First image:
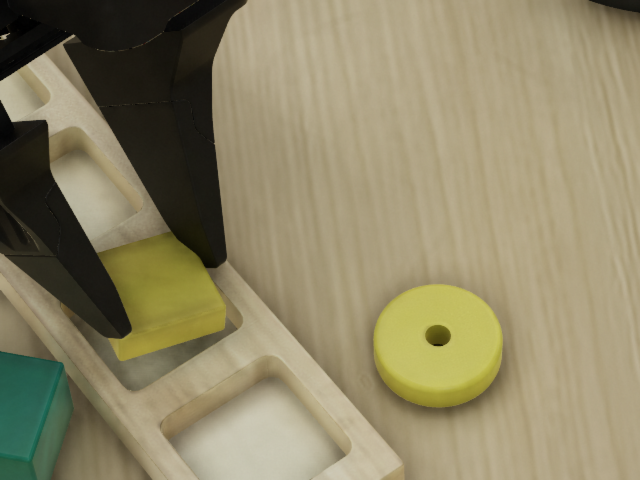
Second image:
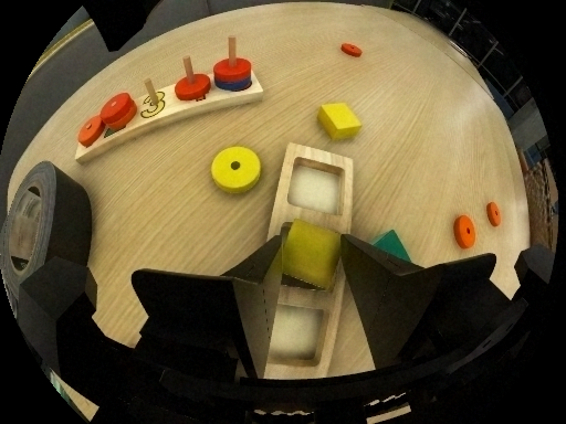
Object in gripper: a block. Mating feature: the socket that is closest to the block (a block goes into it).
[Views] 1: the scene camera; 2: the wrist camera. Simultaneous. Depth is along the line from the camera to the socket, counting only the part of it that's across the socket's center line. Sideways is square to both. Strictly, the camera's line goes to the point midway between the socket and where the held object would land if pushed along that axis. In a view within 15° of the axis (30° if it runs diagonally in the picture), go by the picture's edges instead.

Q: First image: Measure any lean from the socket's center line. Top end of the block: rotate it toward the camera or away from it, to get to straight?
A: Toward

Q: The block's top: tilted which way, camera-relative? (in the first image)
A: Away from the camera.

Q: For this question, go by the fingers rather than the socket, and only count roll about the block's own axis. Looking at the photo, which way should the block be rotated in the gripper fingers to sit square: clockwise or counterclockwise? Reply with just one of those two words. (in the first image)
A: counterclockwise

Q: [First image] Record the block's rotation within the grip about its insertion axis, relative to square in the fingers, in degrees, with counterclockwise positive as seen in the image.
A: -22°

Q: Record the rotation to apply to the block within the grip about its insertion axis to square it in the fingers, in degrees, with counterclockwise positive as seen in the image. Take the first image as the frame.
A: +22°

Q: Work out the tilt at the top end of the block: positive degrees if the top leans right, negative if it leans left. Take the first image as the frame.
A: +7°

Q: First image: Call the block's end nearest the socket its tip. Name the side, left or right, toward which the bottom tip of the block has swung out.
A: left

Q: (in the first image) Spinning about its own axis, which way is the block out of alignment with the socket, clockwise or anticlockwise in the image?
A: It's out clockwise.
